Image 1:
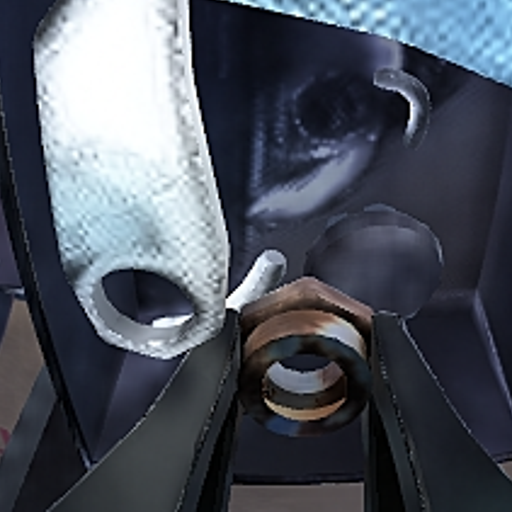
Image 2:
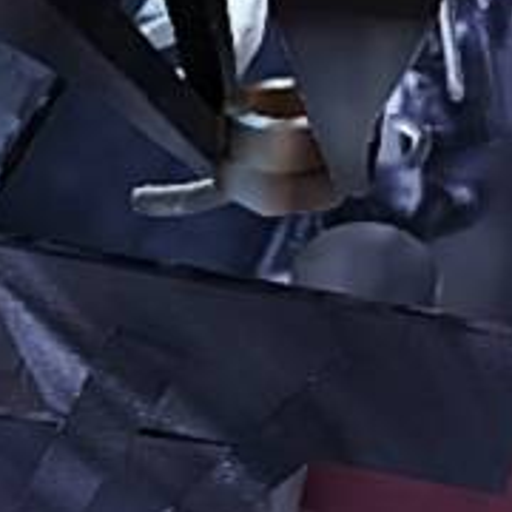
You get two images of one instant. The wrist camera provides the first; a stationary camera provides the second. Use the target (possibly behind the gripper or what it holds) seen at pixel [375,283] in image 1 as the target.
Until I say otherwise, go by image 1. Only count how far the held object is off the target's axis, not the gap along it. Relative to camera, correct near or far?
Far
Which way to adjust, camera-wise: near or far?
Far.
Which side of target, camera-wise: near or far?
Near.
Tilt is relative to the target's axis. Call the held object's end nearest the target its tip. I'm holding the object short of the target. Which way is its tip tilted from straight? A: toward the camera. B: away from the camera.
B
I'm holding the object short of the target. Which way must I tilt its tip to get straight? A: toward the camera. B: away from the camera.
A
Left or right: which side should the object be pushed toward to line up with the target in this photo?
right
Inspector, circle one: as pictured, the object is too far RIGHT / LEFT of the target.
Left
